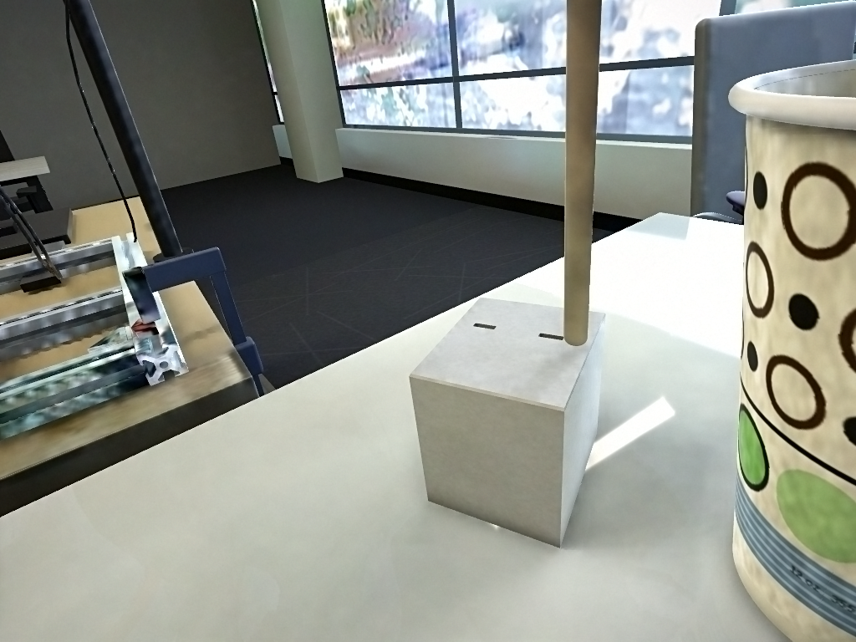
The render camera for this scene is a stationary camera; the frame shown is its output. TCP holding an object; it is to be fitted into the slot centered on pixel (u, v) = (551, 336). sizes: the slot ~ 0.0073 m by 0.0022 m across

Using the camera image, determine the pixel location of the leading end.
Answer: (575, 345)

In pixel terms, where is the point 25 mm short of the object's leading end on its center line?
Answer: (577, 265)

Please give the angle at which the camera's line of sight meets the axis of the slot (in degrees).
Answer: 59.3

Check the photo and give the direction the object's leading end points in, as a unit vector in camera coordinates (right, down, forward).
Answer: [0.14, 0.83, 0.54]

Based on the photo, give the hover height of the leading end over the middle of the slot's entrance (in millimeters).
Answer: 1.2

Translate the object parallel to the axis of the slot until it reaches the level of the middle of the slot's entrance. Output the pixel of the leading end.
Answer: (575, 348)

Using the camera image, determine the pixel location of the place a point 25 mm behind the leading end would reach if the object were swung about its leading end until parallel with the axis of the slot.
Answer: (579, 261)

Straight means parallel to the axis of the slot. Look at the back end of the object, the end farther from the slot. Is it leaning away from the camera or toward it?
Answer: Toward it

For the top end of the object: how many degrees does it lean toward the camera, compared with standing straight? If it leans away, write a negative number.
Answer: +4.8°

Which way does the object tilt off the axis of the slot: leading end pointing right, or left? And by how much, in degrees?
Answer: 0.9° right

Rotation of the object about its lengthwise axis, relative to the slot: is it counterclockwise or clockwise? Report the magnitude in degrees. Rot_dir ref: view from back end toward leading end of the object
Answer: 9.6° counterclockwise

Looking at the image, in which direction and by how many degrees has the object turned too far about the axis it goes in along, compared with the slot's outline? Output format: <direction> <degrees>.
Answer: counterclockwise 9.6

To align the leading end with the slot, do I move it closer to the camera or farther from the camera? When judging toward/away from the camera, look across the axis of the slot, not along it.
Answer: Farther

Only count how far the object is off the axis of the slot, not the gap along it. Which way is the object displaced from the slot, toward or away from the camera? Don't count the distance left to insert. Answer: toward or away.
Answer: toward
